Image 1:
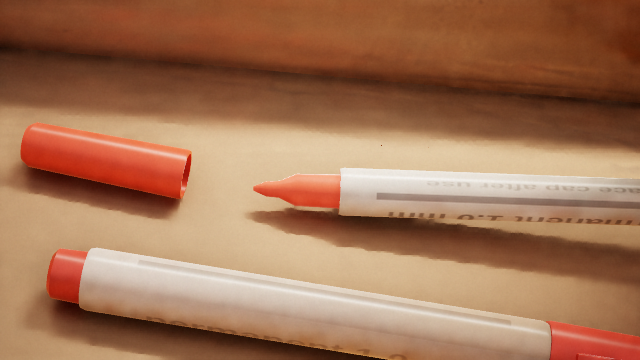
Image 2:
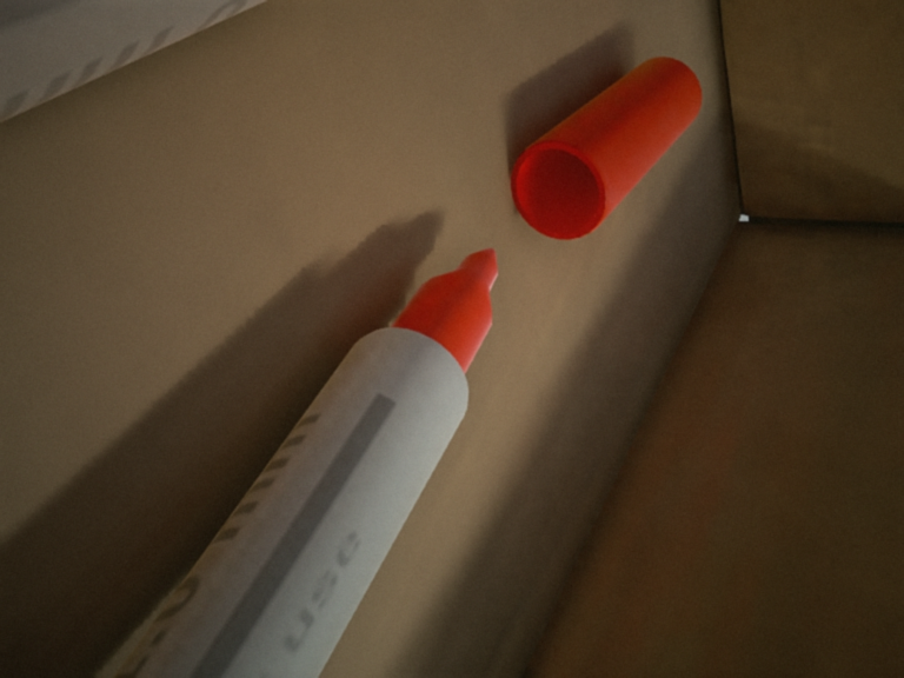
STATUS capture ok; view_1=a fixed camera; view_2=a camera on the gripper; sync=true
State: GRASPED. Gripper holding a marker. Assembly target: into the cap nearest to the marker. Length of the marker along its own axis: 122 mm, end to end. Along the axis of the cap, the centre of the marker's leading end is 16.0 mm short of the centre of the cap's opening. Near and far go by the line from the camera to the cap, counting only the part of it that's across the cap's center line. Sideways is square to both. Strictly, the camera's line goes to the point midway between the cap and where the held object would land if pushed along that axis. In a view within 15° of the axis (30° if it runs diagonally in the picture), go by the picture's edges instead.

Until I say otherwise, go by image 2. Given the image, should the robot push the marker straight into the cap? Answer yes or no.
No. Swing the marker's rear end 10° up in the image, pivoting on its leading end. Then guide it straight in.
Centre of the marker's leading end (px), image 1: (253, 188)
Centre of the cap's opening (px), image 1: (186, 174)
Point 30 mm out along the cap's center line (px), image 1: (312, 199)
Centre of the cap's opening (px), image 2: (557, 192)
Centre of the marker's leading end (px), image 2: (491, 252)
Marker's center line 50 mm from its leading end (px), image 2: (232, 656)
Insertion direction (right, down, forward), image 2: [0.47, -0.46, 0.75]
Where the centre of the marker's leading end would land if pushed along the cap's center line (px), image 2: (555, 194)
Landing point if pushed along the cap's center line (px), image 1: (186, 175)
